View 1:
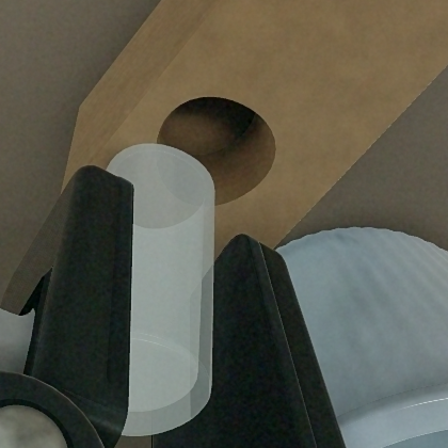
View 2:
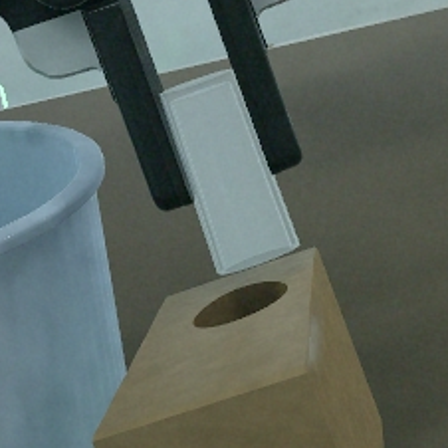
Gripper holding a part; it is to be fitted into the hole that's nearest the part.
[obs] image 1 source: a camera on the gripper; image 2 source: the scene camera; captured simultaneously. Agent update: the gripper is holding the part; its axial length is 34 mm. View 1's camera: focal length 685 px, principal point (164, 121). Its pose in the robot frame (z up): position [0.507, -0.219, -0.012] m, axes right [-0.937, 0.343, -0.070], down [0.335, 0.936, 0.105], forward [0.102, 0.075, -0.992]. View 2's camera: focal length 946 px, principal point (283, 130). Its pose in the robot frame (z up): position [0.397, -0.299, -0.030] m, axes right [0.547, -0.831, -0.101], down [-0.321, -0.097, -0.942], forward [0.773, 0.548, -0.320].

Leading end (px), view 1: (157, 190)
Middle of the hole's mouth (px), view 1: (213, 153)
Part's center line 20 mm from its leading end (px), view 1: (146, 288)
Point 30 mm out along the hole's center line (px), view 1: (243, 273)
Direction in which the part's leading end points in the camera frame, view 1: [0.05, -0.48, 0.87]
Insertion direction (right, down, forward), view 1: [-0.04, -0.38, 0.92]
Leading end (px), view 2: (258, 259)
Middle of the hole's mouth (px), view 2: (240, 303)
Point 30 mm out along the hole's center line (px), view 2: (178, 145)
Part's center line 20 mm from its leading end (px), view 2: (222, 155)
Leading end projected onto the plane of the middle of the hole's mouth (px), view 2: (266, 280)
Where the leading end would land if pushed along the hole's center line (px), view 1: (156, 176)
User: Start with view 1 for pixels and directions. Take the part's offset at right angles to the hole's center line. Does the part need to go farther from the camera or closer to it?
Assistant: Closer to the camera, by 2.5 mm.
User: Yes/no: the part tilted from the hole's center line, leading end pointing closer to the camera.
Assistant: Yes
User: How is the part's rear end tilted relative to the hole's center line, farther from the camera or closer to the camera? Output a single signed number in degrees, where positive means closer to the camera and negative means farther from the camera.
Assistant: -6
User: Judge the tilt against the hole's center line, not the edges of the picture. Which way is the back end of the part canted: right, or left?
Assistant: It's canted left.
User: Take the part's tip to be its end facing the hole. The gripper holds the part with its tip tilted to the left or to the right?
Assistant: The tip is tilted to the right.
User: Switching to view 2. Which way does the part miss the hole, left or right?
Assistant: right
